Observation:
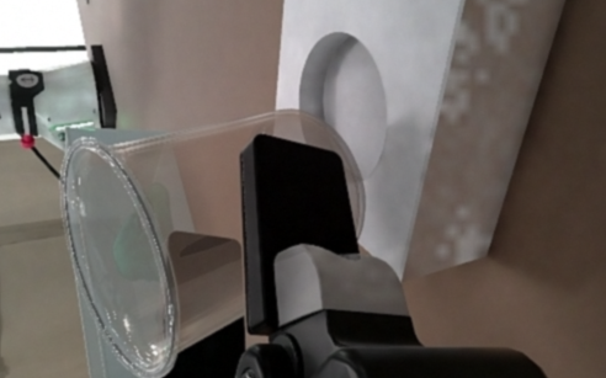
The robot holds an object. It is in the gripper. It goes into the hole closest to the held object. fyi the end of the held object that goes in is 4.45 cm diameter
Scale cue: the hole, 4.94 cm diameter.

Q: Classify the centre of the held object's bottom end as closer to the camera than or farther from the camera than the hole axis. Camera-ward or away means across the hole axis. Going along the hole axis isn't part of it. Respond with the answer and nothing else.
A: Closer
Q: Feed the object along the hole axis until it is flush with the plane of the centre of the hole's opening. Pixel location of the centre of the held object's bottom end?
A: (368, 174)
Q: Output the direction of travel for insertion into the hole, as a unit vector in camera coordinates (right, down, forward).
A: [0.90, -0.12, 0.43]
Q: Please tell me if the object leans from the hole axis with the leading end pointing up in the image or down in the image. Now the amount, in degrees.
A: 6° up
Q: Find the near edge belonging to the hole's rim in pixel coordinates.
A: (385, 97)
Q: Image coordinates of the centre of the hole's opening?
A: (336, 110)
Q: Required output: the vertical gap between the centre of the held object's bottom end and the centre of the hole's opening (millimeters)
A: 21
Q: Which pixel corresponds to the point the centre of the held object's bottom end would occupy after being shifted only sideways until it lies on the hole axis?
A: (278, 116)
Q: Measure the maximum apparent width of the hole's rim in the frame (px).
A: 154
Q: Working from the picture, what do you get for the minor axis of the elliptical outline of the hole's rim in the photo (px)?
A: 87
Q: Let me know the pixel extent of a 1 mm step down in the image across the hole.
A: 3.1
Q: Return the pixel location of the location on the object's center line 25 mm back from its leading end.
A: (237, 211)
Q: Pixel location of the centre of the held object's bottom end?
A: (307, 184)
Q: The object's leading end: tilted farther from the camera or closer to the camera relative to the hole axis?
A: Farther
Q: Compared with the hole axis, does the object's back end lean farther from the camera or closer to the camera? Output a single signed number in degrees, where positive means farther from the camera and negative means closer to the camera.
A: -15
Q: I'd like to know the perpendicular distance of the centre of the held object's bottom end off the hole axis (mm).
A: 24
